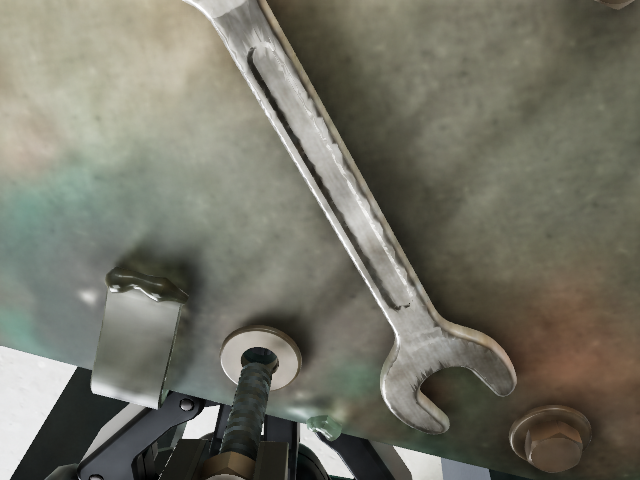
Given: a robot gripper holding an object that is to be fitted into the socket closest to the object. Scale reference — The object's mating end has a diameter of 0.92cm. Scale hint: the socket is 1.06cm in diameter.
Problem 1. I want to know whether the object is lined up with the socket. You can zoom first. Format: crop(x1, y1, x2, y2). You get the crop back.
crop(190, 320, 340, 470)
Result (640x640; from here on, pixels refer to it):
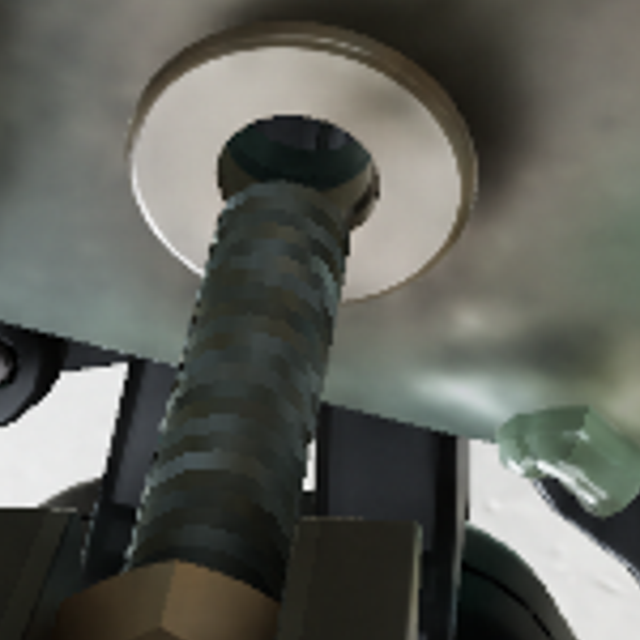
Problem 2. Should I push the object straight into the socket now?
Not yet. Tilt the object's back end 5° to the far side, pivoting on its leading end. Shift the object 1.8 mm to the near side. Then push it straight in.
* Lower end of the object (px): (284,231)
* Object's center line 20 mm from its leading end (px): (239,426)
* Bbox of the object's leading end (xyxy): [217, 174, 351, 286]
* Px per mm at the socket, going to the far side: 11.5
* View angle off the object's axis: 36°
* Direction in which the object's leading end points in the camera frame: [0.05, -0.40, 0.91]
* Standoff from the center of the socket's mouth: 3.3 mm
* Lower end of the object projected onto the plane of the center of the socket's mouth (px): (291,199)
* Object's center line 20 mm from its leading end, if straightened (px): (233,449)
